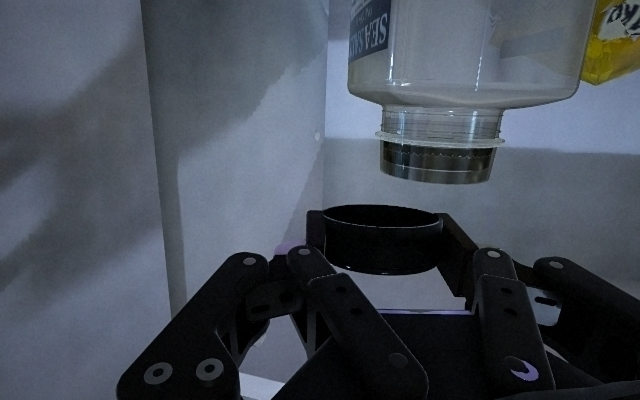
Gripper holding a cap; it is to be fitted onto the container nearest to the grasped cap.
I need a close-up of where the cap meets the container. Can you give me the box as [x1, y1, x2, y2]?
[220, 70, 550, 400]
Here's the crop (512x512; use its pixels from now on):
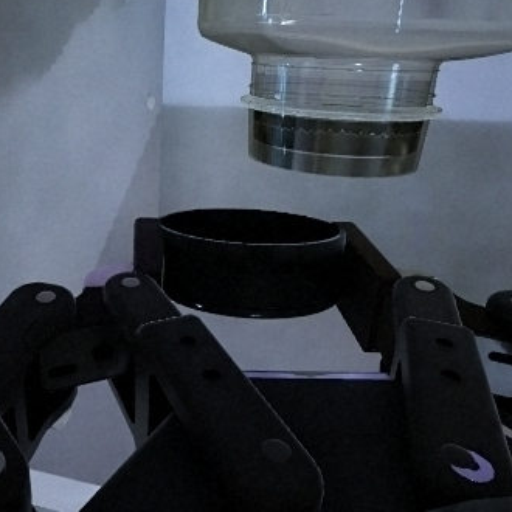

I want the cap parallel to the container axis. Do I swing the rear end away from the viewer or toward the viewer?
away

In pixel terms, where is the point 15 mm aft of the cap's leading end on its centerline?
(245, 272)

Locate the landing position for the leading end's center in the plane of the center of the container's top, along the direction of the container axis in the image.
(252, 163)

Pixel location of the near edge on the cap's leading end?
(237, 244)

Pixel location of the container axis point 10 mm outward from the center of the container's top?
(325, 191)

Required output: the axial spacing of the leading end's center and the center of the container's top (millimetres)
18.0 mm

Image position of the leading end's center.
(247, 223)

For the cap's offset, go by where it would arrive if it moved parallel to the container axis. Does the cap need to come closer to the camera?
No.

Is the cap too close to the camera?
Yes.

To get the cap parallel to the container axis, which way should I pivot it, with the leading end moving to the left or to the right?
right

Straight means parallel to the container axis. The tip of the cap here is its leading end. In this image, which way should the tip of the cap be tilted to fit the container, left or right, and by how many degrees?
Right, 2 degrees

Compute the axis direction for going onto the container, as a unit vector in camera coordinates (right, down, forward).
[0.03, -0.96, -0.28]

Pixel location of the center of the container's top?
(329, 159)

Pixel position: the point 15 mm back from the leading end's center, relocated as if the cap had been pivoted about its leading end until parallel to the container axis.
(244, 270)

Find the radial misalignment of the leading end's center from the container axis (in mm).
26.7 mm
